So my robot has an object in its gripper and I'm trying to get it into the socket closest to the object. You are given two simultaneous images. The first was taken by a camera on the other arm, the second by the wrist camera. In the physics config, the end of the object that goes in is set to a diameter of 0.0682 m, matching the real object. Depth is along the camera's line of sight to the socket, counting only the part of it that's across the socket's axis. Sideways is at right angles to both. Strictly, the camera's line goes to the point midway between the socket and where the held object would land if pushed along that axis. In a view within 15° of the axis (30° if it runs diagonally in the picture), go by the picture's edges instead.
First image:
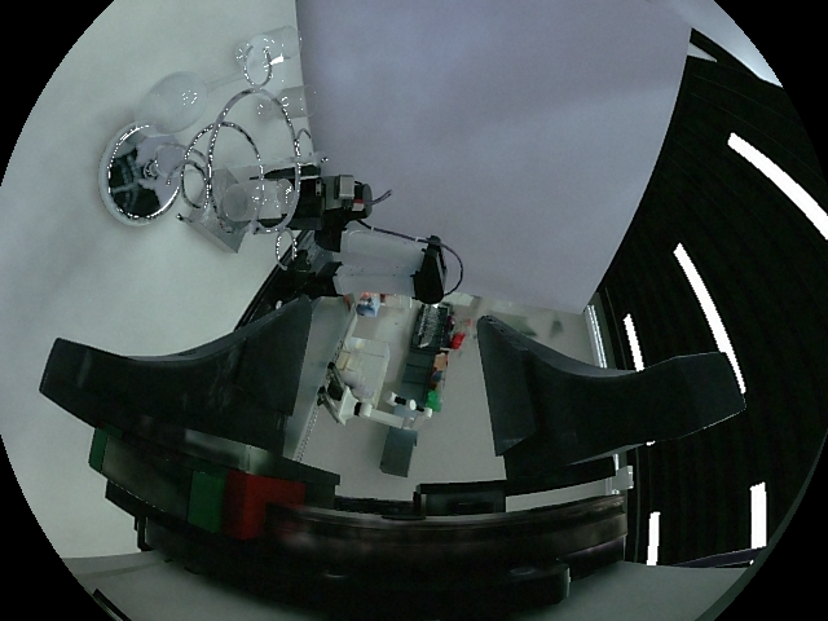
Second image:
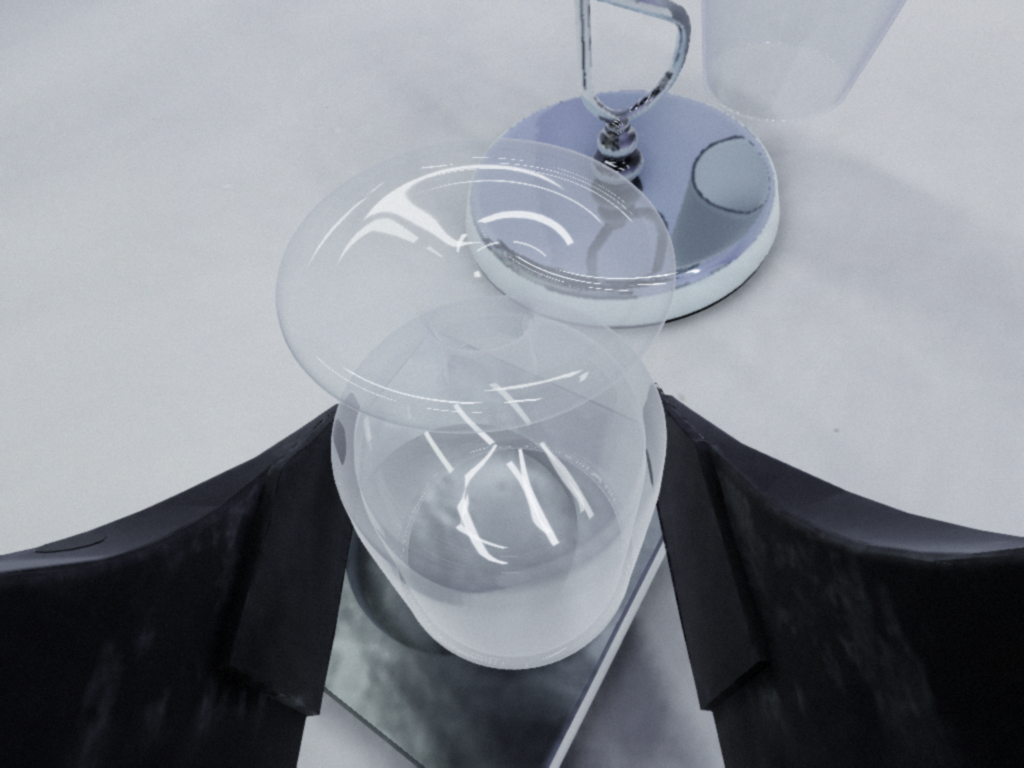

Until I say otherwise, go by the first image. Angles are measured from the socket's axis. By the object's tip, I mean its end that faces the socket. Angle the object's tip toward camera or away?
toward
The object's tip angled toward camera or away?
away
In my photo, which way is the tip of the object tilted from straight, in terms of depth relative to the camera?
Away from the camera
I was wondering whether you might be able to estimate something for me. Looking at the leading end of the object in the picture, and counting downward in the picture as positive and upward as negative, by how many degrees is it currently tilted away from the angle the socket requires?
+4°
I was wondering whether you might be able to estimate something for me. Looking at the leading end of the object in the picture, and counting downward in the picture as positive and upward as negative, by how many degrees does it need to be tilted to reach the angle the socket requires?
-4°
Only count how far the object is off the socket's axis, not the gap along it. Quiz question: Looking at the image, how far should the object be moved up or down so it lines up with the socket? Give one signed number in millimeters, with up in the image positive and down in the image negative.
-18 mm
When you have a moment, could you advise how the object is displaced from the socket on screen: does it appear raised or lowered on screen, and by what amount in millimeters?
Raised, 18 mm
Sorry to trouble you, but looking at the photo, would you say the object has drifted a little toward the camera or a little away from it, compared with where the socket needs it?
away
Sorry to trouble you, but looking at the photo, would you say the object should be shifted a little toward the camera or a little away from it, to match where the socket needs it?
toward
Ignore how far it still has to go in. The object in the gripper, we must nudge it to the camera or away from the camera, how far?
To the camera, 8 mm.
